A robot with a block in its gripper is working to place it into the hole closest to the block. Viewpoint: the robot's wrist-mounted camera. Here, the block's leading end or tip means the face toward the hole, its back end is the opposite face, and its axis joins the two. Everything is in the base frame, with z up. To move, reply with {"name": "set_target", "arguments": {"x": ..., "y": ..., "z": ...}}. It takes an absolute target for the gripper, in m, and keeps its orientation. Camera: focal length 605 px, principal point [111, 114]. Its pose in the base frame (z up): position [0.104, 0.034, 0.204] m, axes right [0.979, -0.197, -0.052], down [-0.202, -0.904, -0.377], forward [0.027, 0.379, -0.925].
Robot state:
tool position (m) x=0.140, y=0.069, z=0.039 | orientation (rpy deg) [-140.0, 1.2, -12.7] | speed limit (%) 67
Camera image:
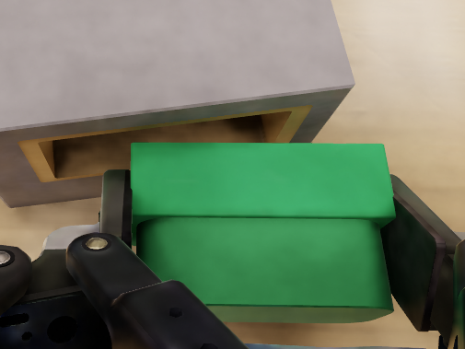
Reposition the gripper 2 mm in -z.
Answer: {"name": "set_target", "arguments": {"x": 0.140, "y": 0.069, "z": 0.037}}
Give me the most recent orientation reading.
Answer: [-140.0, 1.2, -12.7]
